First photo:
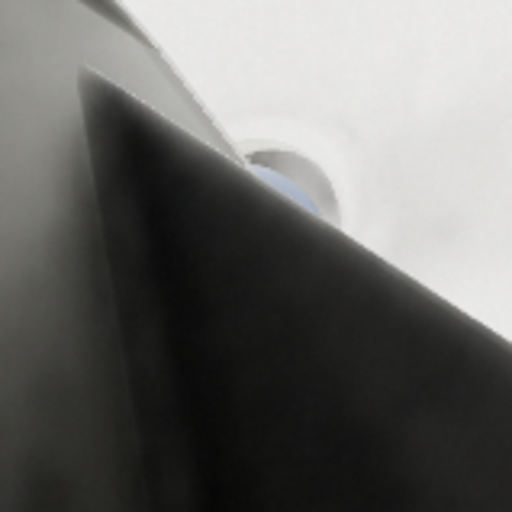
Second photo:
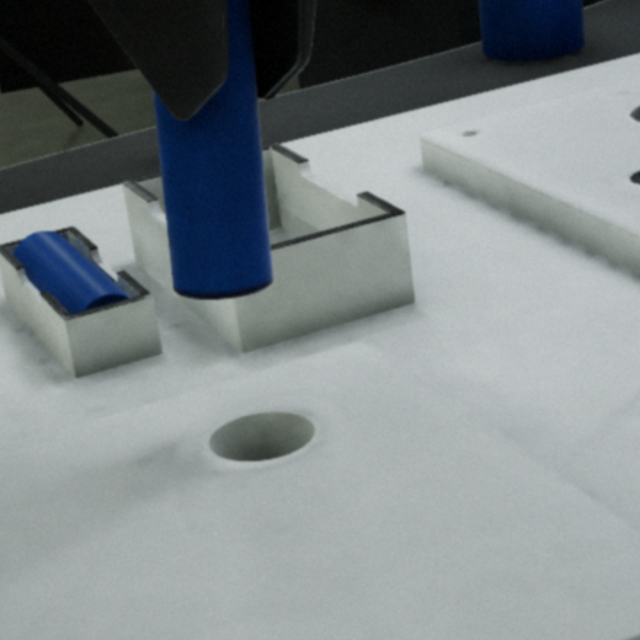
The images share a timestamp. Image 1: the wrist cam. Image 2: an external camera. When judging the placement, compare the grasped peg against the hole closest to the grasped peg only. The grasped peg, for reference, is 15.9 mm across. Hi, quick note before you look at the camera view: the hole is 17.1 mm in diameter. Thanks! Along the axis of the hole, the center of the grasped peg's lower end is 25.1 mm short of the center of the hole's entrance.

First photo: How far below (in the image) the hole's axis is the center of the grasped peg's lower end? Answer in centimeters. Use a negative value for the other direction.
0.39
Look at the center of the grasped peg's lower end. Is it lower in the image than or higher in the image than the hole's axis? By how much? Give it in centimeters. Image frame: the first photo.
Lower, 0.39 cm
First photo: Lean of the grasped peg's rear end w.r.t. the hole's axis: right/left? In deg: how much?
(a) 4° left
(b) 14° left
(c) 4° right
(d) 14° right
a
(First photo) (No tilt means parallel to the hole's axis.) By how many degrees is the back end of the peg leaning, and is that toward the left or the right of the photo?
4°, toward the left.
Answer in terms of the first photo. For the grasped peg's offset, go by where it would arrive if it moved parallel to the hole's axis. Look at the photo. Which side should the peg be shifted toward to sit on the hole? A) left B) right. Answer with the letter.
A
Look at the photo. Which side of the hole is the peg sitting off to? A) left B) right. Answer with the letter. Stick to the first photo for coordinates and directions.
B
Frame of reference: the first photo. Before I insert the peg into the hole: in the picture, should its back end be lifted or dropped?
Lifted
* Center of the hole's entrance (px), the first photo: (257, 221)
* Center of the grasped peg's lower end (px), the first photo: (241, 255)
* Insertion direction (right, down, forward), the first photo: [0.16, 0.18, 0.97]
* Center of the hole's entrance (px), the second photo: (261, 435)
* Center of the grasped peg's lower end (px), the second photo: (223, 286)
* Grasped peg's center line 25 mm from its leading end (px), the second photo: (208, 130)
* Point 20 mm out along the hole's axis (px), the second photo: (244, 322)
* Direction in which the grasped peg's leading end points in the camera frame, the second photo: [0.08, 0.96, 0.28]
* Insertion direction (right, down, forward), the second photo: [0.13, 0.91, 0.38]
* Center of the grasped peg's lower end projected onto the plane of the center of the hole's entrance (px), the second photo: (245, 428)
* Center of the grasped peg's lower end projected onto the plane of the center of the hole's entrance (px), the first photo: (274, 258)
